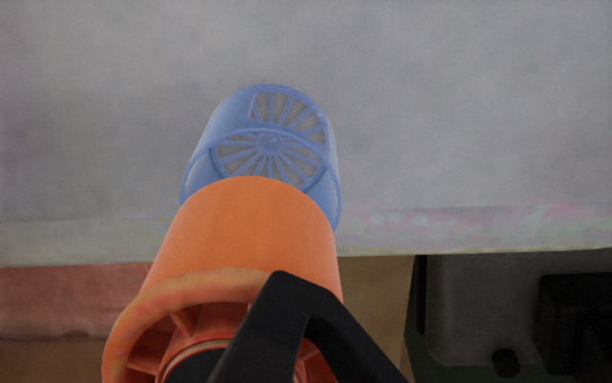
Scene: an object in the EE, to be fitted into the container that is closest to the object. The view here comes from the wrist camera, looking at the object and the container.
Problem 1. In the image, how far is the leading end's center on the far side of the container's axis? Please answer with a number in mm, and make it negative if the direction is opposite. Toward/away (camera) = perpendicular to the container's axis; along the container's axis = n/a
-2.1
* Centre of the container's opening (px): (260, 204)
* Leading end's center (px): (252, 249)
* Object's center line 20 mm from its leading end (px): (246, 290)
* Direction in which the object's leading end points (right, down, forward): [0.00, -0.47, 0.88]
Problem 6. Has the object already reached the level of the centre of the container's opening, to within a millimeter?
No
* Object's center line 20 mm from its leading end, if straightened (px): (245, 289)
